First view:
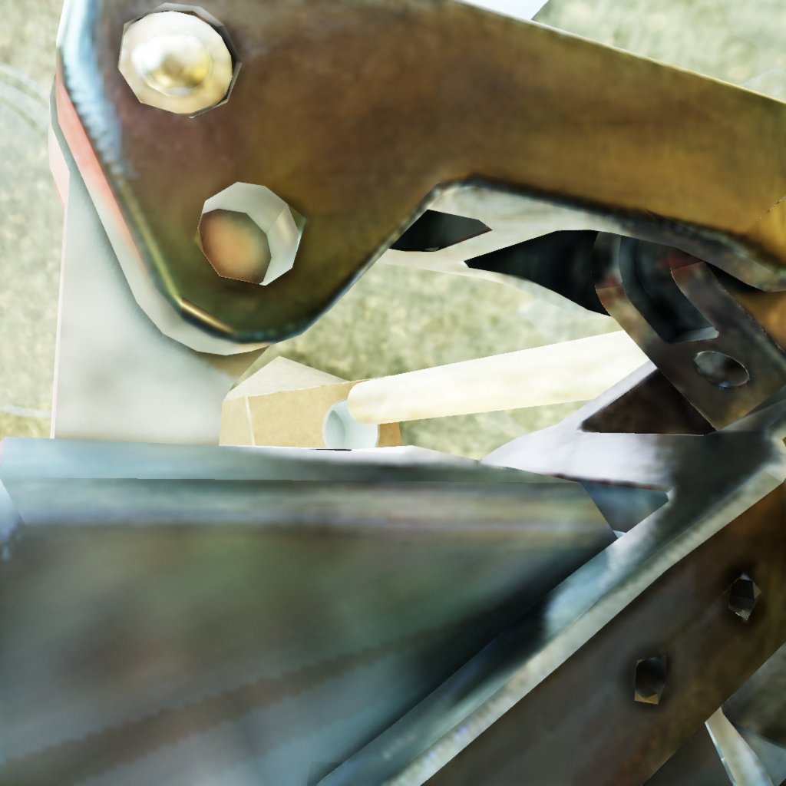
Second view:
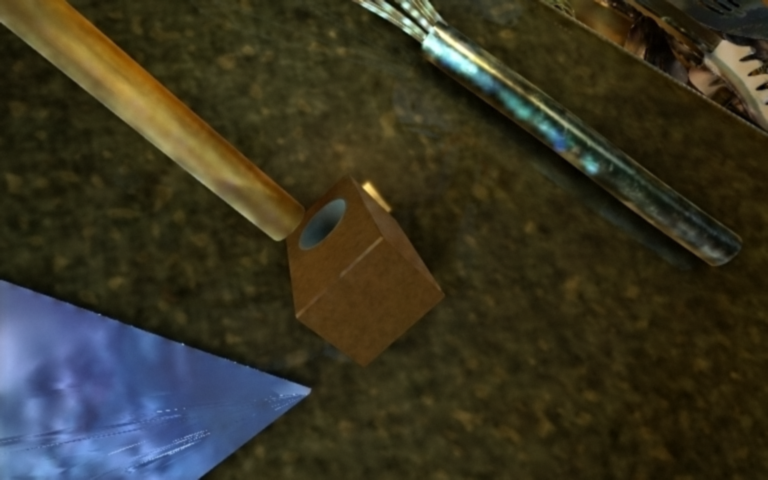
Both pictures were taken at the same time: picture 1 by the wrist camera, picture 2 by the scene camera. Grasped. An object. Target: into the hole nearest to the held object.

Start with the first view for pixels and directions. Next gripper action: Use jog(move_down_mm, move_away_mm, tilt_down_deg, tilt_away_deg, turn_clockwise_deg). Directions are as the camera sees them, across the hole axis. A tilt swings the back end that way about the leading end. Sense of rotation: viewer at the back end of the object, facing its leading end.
jog(7.5, -2.6, 0, 1, 0)
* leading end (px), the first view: (363, 403)
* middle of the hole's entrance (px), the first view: (351, 430)
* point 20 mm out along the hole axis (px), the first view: (387, 426)
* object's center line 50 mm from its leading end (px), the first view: (463, 387)
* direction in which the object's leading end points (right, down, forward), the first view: [-0.52, 0.09, 0.85]
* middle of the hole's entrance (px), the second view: (322, 223)
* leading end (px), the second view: (292, 225)
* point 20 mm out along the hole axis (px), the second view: (271, 178)
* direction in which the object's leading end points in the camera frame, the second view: [0.64, 0.59, 0.49]
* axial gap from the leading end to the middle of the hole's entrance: 4.9 mm
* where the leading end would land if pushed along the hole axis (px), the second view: (304, 235)
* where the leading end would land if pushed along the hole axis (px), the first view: (355, 405)
